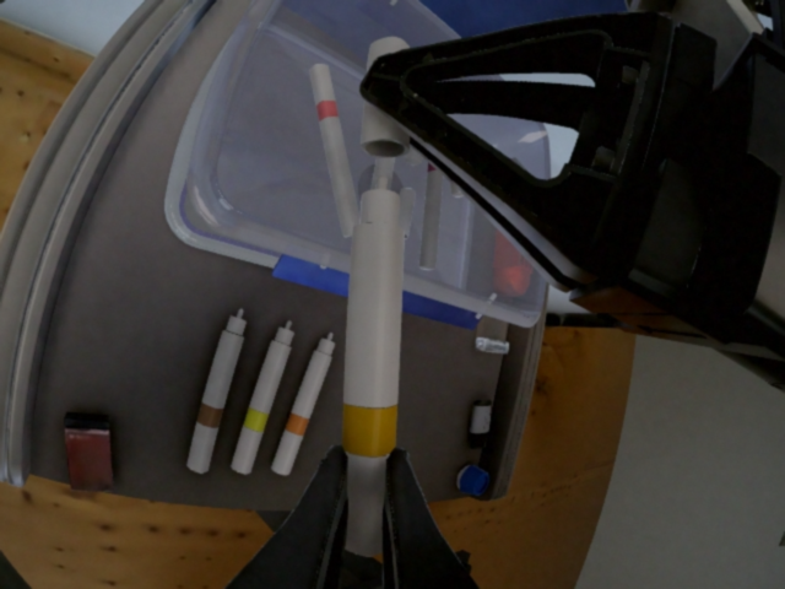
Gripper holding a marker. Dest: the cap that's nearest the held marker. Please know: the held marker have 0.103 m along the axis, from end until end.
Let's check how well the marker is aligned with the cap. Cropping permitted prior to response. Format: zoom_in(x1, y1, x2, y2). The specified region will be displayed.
zoom_in(310, 100, 520, 310)
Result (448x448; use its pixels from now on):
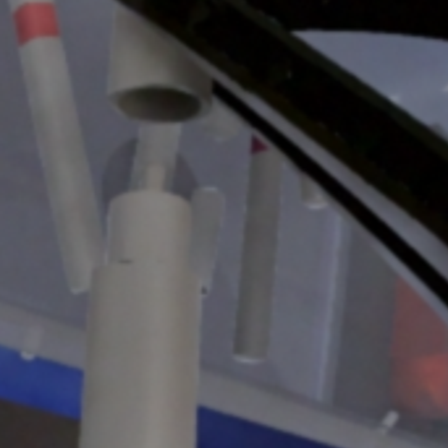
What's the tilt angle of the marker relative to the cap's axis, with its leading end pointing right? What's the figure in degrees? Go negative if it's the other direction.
0
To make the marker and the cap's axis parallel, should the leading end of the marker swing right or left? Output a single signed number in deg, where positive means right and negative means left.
0
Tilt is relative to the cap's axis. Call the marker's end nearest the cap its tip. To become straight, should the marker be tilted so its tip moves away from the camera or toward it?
It should be tilted so its tip moves toward the camera.
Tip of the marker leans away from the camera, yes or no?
Yes
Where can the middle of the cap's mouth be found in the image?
(159, 105)
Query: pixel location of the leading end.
(153, 161)
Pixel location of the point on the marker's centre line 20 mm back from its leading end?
(144, 311)
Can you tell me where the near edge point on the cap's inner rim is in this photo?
(160, 87)
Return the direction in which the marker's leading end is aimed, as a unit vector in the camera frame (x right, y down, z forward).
[0.04, -0.99, 0.12]
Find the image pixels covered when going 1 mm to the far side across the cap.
3.1
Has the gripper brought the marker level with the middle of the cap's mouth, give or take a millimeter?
no
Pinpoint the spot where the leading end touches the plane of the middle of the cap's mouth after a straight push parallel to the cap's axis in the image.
(156, 105)
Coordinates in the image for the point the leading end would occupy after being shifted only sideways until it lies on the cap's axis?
(156, 161)
